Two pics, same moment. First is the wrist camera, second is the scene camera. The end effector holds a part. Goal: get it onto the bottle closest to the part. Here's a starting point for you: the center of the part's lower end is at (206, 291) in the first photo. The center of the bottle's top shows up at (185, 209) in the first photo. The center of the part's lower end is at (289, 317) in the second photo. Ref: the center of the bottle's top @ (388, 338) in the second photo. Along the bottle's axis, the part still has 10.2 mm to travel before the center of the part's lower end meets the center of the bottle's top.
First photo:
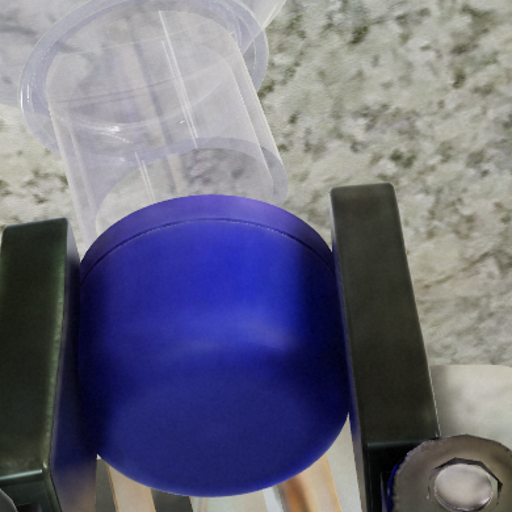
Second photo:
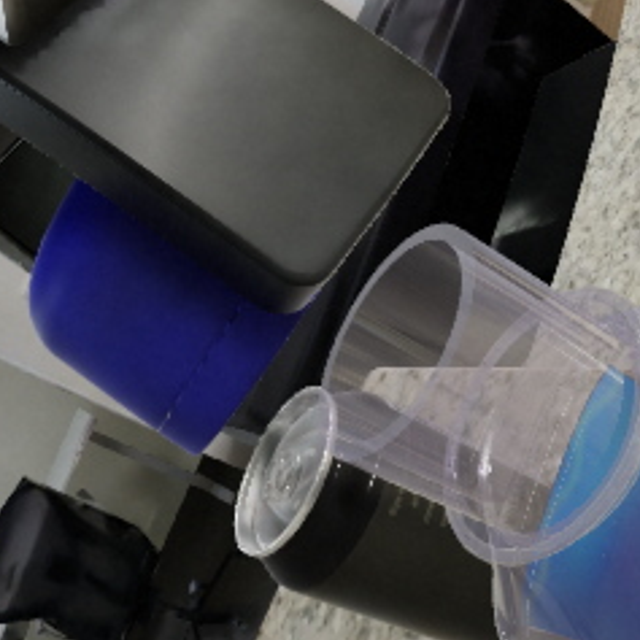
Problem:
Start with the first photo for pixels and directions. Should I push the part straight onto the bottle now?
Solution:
No. Tilt the part's tail end 10 degrees right and 13 degrees to the far side, pivoting on its leading end. Move the part 2.6 mm to the near side. Then push it straight on.
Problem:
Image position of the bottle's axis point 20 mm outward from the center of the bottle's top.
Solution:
(229, 351)
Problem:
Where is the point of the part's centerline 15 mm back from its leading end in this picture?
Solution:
(212, 392)
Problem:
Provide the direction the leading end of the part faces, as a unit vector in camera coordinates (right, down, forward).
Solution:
[-0.01, -0.72, 0.70]
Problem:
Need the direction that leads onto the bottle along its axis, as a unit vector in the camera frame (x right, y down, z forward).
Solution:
[-0.23, -0.81, 0.55]
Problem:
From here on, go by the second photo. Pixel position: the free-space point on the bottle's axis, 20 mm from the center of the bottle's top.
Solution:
(206, 242)
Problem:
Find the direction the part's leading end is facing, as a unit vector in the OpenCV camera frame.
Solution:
[0.83, 0.56, 0.01]
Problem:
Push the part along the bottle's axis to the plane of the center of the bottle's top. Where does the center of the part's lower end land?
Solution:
(379, 363)
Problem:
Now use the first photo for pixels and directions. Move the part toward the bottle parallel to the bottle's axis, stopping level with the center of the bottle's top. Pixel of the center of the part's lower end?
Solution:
(185, 223)
